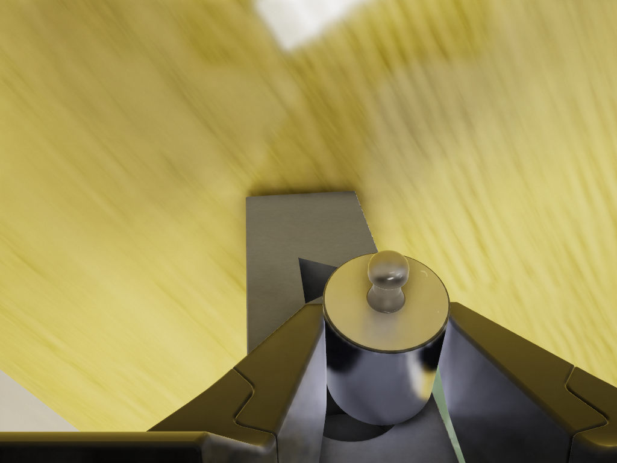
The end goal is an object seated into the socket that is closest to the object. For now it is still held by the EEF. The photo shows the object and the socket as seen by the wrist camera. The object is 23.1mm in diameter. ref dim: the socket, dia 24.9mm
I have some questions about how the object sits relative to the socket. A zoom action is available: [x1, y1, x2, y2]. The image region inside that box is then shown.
[140, 103, 500, 463]
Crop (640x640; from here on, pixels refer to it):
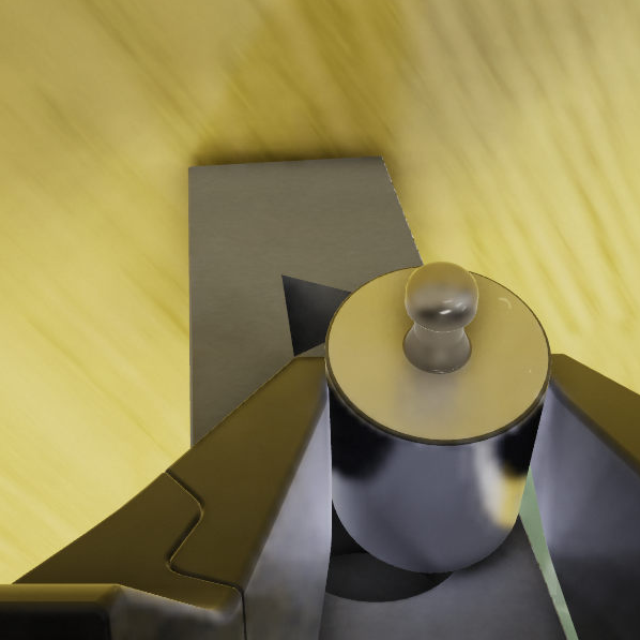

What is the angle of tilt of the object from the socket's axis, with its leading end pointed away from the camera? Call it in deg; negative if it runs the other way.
+13

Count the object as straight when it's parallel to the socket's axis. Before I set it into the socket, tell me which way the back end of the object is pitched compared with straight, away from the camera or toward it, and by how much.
Toward the camera by 13°

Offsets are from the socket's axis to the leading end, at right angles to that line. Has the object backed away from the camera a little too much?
Yes

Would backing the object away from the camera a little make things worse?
Yes

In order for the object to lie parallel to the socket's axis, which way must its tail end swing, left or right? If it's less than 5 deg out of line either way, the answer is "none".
none

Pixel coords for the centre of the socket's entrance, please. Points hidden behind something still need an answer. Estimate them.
(369, 513)

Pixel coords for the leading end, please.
(424, 483)

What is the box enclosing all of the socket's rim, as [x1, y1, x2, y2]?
[268, 440, 473, 601]

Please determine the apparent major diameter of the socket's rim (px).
206 px

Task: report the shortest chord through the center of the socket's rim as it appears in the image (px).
160 px

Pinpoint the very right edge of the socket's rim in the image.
(473, 524)

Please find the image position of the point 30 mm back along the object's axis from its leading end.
(438, 326)

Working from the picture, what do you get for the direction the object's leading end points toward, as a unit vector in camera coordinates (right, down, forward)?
[0.04, 0.71, 0.70]

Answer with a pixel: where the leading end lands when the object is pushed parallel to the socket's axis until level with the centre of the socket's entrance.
(423, 497)
